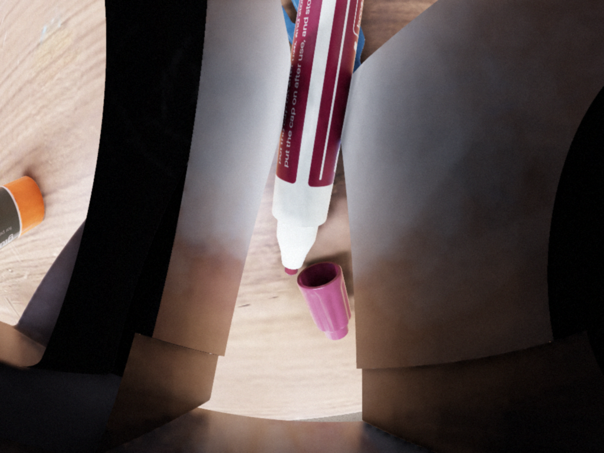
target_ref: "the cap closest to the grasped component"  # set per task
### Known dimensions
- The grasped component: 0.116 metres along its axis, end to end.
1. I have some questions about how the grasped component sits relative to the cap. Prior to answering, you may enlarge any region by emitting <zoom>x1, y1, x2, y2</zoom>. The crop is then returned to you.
<zoom>230, 190, 360, 320</zoom>
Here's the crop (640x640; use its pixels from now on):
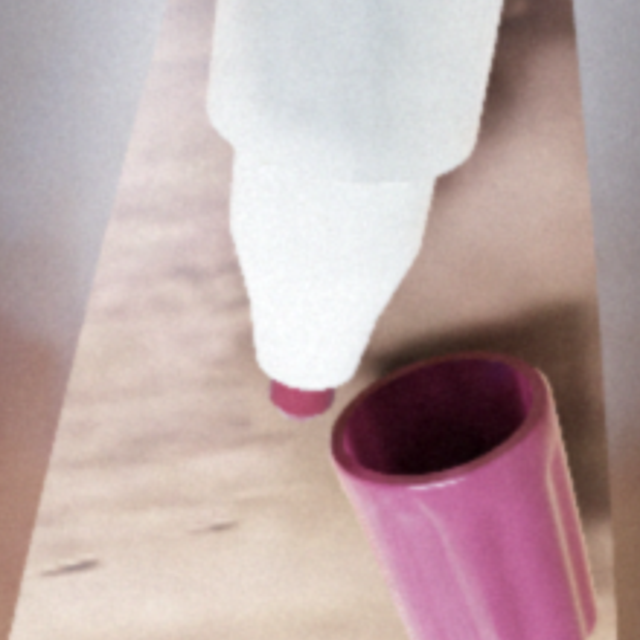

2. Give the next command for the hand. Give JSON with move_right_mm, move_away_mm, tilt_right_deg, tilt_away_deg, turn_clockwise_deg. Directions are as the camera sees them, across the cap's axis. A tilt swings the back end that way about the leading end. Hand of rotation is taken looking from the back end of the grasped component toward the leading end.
{"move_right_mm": 9.5, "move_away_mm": -2.3, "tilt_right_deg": -23, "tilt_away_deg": 11, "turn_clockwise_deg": 0}

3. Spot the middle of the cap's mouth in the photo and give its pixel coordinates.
(437, 414)

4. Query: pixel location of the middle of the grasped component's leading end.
(298, 411)

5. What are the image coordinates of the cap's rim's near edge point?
(460, 466)

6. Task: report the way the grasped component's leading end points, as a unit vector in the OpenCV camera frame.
[-0.13, 0.87, 0.48]

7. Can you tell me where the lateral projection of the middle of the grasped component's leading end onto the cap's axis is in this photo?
(427, 384)

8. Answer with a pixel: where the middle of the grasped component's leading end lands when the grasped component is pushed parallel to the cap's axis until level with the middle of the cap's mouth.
(310, 440)

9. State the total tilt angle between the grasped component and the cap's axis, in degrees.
25°
